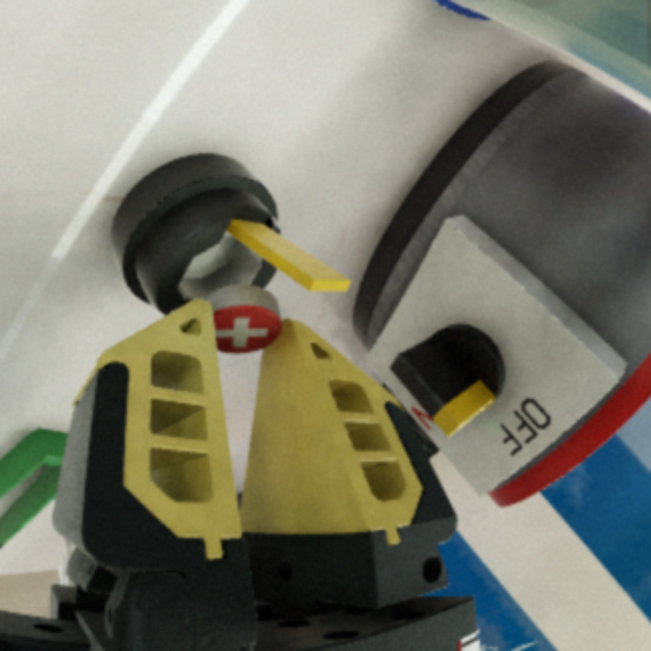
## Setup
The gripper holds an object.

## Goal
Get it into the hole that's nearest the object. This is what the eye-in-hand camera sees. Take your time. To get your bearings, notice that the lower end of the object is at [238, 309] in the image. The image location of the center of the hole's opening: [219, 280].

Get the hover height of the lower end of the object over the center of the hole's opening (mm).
11 mm
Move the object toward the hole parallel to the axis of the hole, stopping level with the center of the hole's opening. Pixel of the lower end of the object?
[220, 281]
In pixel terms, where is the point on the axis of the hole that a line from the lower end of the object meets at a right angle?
[238, 308]
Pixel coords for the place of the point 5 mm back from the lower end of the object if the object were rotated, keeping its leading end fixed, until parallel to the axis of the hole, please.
[247, 322]
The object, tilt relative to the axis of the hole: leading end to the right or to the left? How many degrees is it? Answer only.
right, 23 degrees
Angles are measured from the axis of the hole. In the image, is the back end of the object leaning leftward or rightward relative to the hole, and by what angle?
Leftward, 23°
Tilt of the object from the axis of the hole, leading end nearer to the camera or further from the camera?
further
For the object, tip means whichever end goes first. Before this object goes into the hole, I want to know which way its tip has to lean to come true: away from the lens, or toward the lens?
Toward the lens
